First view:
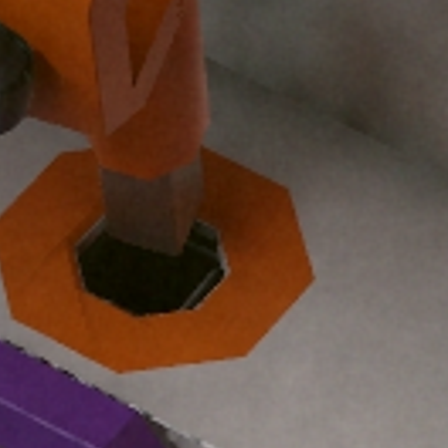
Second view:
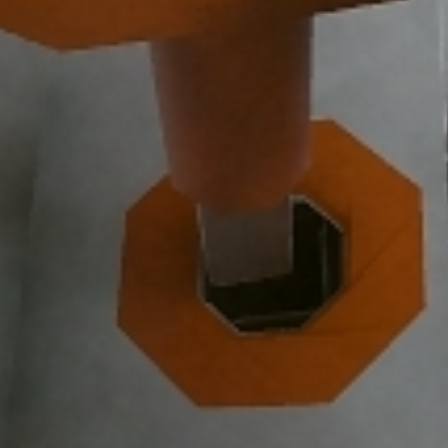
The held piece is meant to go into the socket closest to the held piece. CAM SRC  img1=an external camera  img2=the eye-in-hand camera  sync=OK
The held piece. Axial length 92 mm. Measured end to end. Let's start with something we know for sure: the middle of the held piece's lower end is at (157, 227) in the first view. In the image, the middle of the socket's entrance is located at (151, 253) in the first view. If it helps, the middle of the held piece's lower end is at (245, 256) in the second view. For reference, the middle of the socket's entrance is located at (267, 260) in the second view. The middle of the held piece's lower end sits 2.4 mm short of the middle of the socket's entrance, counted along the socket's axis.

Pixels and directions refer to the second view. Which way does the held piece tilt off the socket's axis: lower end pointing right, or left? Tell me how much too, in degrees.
15° left

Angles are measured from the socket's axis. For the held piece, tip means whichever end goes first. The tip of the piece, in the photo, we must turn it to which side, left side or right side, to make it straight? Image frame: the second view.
right

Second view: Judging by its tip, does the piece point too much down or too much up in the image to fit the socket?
down

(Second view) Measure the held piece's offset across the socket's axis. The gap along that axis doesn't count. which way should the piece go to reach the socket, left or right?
right

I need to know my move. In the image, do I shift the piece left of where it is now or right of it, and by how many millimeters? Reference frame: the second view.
Right of it, 1.6 mm

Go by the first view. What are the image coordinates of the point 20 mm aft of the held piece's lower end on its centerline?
(147, 135)

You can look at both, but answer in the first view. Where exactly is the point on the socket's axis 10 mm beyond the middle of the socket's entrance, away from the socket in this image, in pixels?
(153, 187)

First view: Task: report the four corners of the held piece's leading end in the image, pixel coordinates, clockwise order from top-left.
(138, 190), (199, 209), (177, 263), (115, 245)

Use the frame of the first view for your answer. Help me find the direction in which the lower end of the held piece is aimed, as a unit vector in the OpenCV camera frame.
[0.04, 0.44, 0.90]

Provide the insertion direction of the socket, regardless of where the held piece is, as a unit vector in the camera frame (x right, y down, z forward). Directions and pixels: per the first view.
[-0.04, 0.66, 0.75]

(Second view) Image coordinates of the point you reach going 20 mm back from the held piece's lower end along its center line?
(237, 164)

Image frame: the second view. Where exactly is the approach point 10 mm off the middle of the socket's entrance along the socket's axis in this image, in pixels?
(237, 226)

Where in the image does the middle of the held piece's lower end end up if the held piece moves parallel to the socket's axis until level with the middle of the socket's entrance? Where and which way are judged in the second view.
(252, 264)

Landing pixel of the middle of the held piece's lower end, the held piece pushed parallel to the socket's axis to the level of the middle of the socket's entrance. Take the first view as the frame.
(157, 242)

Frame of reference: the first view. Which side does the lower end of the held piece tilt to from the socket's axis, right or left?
Right

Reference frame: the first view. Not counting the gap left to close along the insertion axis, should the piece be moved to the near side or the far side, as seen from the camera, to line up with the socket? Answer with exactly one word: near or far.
near

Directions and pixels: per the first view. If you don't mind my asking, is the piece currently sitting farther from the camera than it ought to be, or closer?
farther
